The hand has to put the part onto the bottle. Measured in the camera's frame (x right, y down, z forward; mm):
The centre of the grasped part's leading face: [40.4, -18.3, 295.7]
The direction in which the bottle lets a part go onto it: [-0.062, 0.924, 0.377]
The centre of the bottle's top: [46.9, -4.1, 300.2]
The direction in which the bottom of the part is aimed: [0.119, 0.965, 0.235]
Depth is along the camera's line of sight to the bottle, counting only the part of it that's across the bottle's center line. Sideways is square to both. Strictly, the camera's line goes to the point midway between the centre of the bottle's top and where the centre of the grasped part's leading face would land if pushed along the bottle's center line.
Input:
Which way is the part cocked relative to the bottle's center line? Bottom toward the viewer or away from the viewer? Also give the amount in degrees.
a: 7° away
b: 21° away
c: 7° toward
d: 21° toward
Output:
c
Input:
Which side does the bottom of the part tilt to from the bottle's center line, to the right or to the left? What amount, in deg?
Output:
12° right
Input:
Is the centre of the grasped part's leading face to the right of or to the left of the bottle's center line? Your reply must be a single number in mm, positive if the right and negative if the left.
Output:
-7.5
